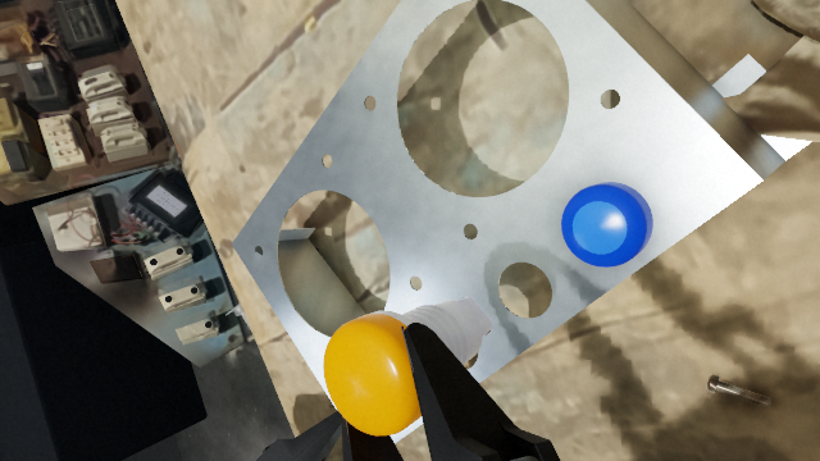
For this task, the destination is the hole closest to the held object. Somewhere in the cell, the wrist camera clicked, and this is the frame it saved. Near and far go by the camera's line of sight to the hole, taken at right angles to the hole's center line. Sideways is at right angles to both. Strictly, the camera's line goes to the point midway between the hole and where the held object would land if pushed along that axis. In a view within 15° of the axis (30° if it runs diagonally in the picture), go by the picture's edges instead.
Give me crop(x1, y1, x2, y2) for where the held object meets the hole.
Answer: crop(330, 120, 640, 430)
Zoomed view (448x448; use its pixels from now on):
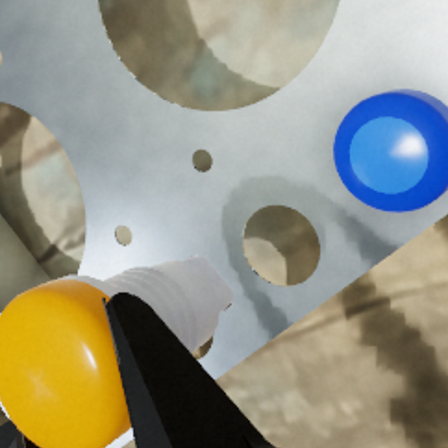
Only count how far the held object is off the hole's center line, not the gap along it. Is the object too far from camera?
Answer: No
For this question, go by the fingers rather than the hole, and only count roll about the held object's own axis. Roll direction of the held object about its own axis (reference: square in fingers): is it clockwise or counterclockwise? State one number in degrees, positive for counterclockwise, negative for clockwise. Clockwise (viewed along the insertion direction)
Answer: -1.4
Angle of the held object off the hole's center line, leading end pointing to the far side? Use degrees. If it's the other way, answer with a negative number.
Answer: -0.4
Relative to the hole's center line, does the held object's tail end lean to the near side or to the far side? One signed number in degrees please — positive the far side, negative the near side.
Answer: 0.4
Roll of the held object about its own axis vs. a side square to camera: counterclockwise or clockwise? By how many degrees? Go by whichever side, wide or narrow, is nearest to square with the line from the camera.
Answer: 10.9 degrees counterclockwise
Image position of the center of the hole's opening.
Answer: [279, 245]
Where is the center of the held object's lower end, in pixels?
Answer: [201, 291]
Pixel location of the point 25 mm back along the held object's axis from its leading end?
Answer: [132, 330]
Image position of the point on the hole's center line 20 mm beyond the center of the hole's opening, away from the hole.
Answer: [246, 266]
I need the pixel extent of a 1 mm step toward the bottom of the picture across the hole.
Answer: 4.0
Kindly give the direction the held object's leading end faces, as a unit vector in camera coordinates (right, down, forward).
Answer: [0.58, -0.14, 0.80]
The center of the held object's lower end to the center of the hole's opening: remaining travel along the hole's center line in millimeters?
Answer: 49.5 mm
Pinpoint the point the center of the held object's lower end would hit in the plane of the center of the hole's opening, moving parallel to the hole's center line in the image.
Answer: [294, 235]
